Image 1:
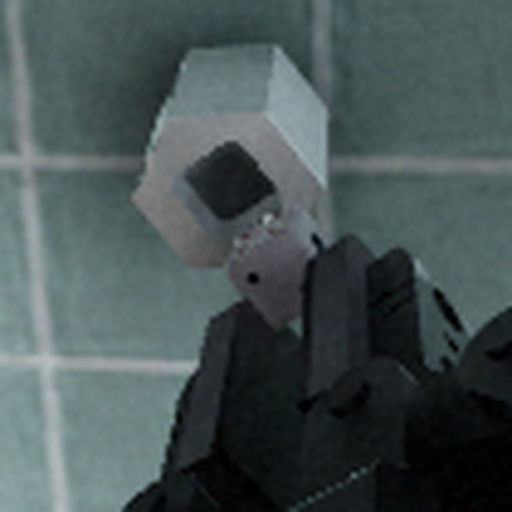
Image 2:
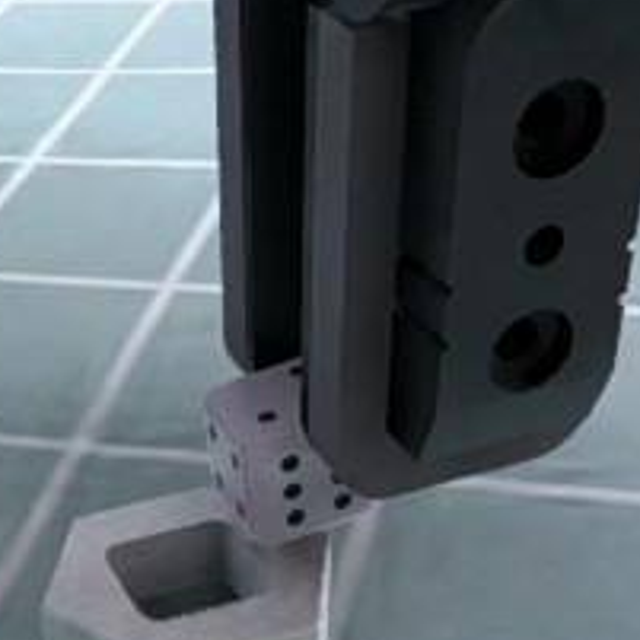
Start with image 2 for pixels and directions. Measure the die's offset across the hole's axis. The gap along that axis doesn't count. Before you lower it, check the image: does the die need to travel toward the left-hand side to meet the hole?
Yes
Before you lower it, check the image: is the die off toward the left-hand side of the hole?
No
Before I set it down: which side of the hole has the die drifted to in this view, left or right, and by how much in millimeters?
Right, 9.1 millimeters
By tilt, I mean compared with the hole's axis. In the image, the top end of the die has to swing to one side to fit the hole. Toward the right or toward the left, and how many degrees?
Toward the right, 5.8°
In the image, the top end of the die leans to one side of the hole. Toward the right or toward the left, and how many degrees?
Toward the left, 5.8°
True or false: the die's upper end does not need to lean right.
false
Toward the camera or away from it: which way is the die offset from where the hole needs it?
Away
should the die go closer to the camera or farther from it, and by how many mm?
closer to the camera, 6.6 mm
